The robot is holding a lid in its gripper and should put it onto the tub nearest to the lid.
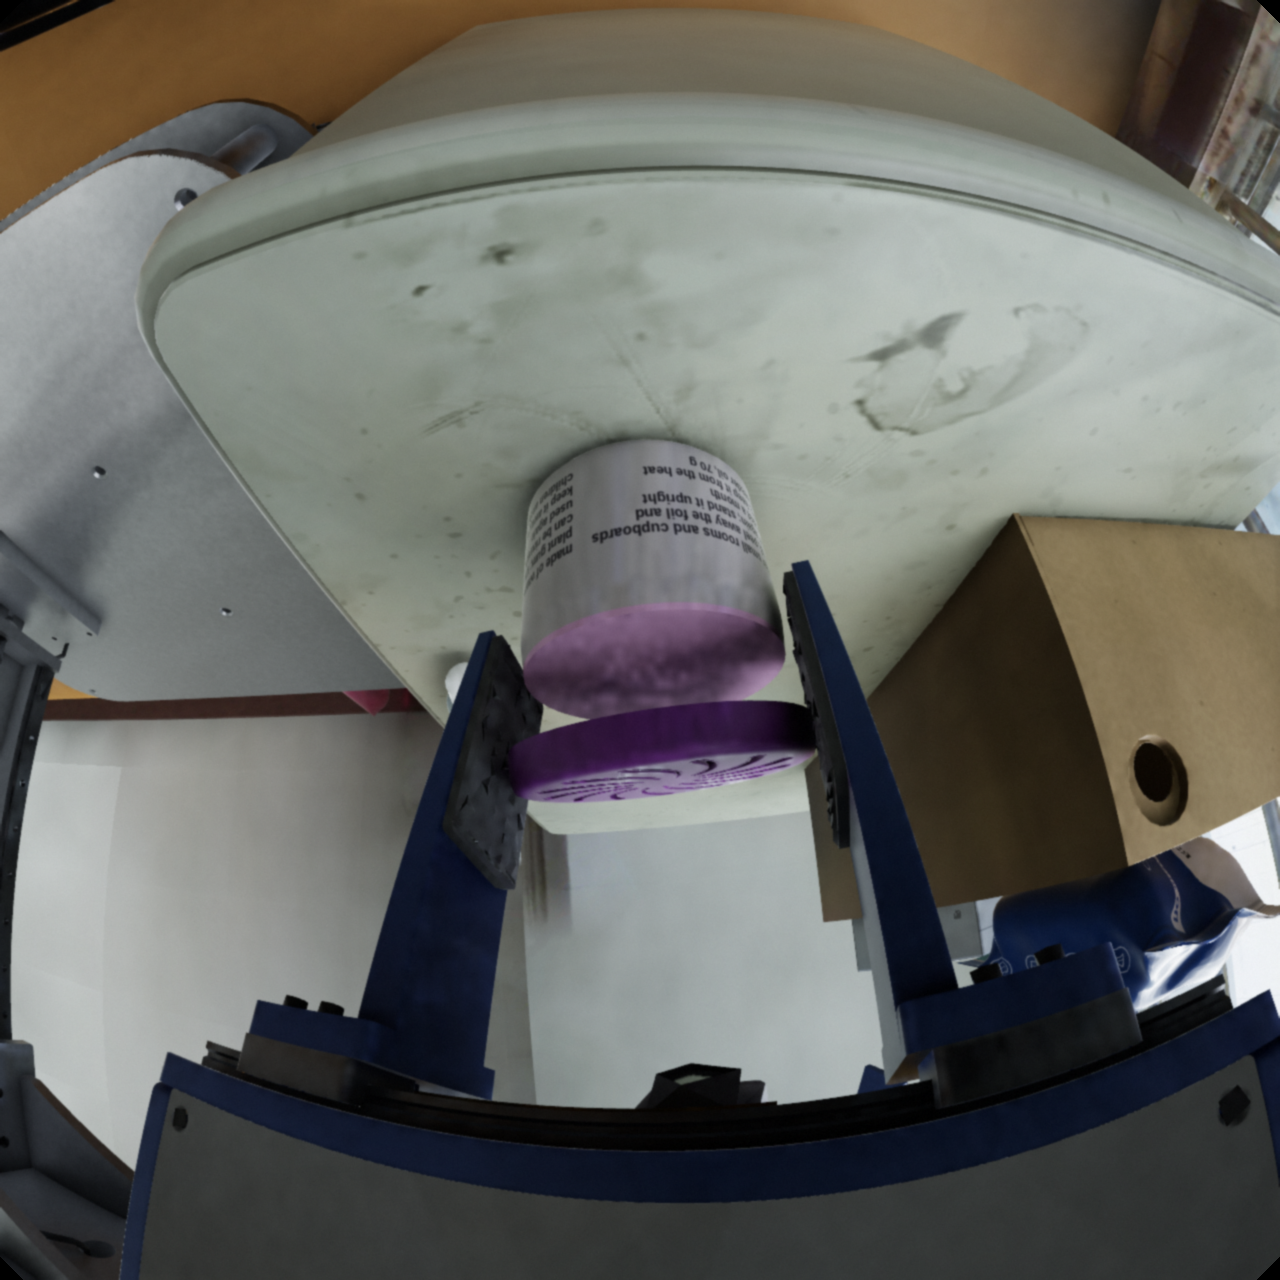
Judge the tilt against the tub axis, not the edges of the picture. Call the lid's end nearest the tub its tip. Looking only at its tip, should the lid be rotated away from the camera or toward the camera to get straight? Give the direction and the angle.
Away from the camera, 8°
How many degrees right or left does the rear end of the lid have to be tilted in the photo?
2° left.
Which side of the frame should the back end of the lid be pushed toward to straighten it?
Left
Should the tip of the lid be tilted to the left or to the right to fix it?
The tip should be tilted to the right.
